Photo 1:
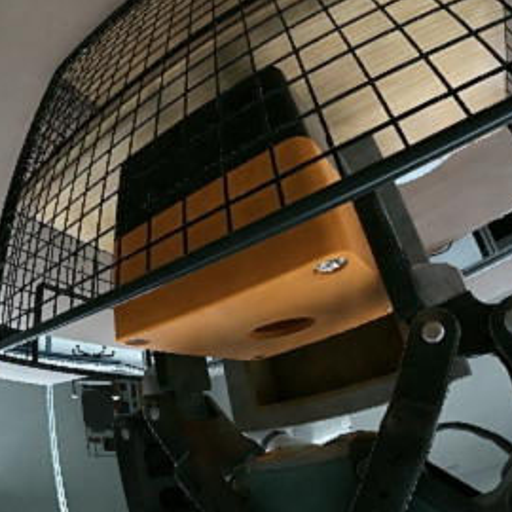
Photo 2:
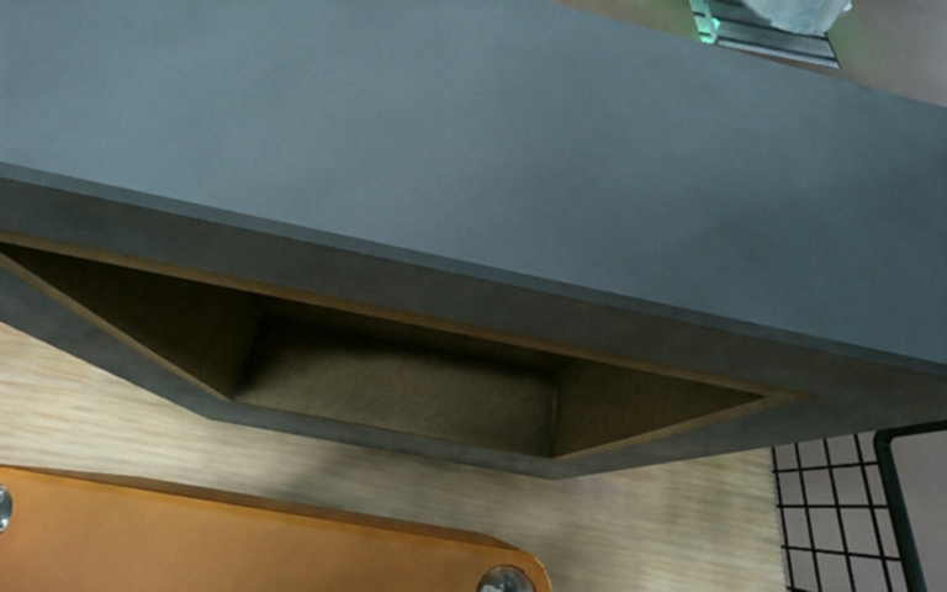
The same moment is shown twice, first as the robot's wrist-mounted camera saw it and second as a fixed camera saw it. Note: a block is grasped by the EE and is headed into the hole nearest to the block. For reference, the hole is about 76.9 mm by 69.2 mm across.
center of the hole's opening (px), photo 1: (311, 321)
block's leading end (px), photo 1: (307, 268)
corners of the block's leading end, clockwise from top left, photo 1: (232, 237), (353, 176), (407, 306), (257, 360)
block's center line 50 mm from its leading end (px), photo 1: (242, 229)
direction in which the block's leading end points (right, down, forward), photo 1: [0.45, 0.42, 0.79]
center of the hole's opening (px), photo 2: (398, 398)
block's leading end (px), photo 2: (315, 505)
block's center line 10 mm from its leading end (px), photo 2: (297, 568)
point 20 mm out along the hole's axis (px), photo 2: (367, 535)
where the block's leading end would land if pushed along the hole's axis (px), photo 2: (341, 408)
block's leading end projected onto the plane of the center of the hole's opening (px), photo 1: (322, 277)
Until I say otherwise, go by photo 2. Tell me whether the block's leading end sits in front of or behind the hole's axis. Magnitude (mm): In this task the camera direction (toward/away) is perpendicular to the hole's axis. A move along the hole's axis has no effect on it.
behind, 20.1 mm
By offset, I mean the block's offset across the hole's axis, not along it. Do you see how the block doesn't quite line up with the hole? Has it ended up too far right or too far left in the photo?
It's ended up too far left.
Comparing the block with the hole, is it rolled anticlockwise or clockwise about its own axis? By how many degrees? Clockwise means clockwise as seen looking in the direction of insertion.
anticlockwise, 2°
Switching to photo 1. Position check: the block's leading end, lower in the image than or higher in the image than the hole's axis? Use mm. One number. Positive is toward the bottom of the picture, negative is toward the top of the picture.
-21.8
